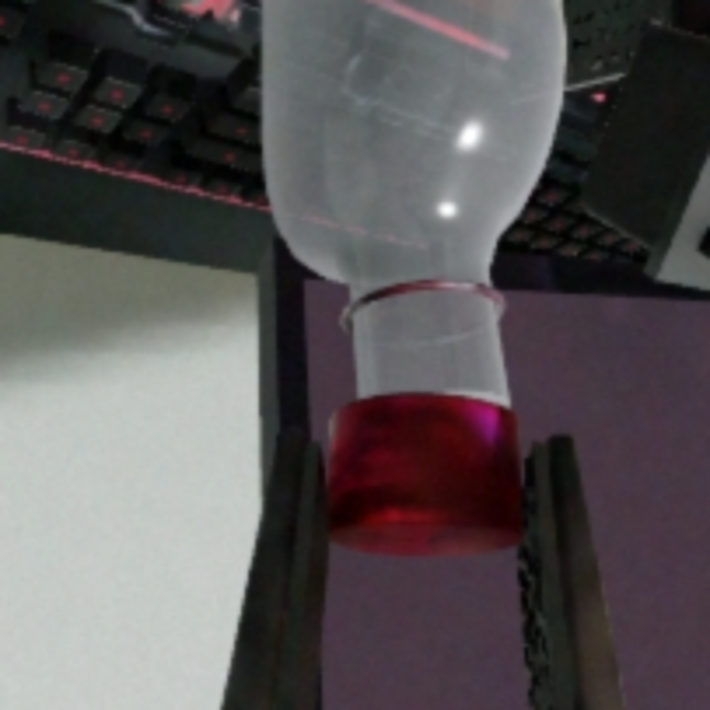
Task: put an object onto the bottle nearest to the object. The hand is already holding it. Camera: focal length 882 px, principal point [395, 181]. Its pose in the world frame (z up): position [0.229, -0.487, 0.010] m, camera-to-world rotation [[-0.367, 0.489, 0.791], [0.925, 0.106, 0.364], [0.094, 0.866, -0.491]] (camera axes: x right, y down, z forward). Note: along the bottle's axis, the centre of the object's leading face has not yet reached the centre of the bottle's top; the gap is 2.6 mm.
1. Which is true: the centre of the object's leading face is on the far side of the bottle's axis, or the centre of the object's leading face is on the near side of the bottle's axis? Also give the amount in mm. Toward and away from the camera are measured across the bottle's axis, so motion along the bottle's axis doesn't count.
Can't tell exactly from this view: somewhere between 8.0 mm to the near side and 2.0 mm to the far side. I'd look again from closer, or from another side.
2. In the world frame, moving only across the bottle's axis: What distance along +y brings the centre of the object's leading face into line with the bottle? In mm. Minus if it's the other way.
+4.1
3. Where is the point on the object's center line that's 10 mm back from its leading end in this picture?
[423, 487]
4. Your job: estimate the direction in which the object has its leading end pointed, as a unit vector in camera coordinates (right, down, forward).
[0.01, -0.85, 0.52]
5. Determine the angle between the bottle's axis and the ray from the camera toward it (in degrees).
75.5°
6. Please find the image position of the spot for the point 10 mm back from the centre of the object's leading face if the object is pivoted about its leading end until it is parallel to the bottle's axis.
[430, 487]
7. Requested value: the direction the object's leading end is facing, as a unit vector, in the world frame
[-0.01, 0.11, -0.99]
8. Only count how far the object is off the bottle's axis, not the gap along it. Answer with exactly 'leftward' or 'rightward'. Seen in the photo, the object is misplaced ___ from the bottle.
leftward
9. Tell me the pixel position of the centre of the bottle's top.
[435, 413]
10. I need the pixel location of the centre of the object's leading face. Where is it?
[423, 422]
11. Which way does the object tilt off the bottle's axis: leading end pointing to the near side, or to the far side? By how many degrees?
far side, 2.2°
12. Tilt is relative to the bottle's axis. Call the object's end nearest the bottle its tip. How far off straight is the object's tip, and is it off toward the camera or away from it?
2.2°, away from the camera
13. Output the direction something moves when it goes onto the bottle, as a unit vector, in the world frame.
[0.00, 0.00, -1.00]
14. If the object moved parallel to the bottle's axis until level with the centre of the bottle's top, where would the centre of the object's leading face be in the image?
[421, 406]
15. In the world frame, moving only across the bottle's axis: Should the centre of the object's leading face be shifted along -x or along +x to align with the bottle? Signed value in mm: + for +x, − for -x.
+4.0
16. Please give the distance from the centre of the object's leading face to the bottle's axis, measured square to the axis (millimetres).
5.7 mm
